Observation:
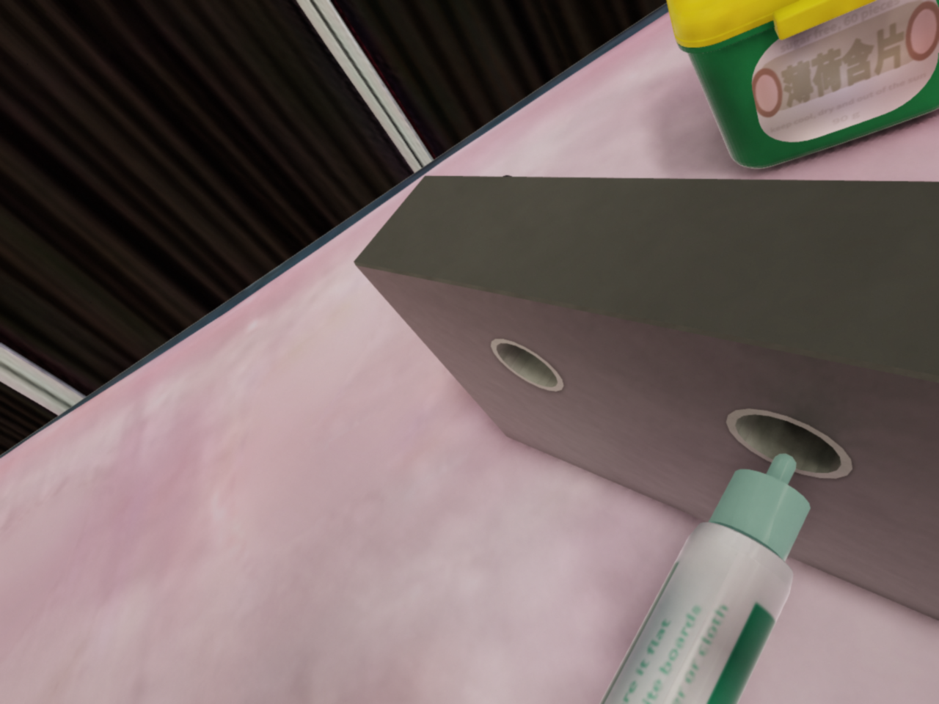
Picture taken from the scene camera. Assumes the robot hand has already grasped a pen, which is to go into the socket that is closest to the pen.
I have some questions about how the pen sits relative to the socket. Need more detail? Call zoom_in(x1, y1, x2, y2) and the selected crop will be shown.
zoom_in(609, 374, 939, 704)
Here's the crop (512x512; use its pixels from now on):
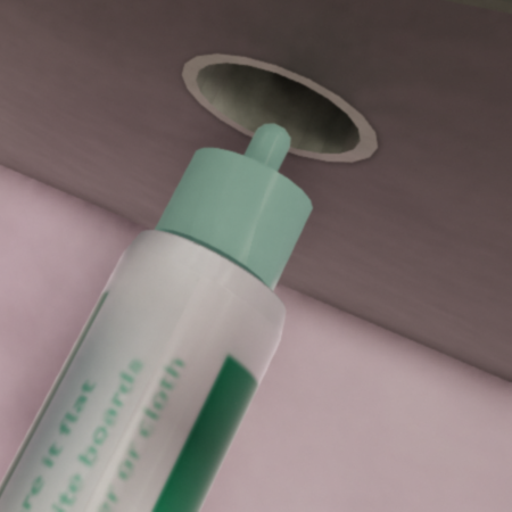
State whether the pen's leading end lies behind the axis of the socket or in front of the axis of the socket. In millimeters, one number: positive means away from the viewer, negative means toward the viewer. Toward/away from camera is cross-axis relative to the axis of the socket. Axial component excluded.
2.8
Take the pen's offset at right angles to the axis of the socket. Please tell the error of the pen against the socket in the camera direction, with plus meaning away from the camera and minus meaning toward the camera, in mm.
+2.8 mm
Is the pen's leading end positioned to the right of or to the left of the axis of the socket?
Right
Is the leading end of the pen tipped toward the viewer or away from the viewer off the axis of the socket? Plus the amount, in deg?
0°
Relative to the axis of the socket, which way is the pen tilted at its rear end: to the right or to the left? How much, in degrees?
1° left
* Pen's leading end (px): [279, 126]
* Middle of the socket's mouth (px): [274, 109]
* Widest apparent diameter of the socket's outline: 176 px
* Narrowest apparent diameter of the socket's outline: 64 px
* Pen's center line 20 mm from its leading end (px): [200, 281]
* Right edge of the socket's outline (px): [358, 145]
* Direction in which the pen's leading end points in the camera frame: [0.57, -0.77, 0.29]
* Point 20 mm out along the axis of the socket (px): [198, 267]
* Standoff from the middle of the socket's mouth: 0.4 mm
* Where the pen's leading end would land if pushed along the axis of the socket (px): [280, 123]
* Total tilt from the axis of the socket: 1°
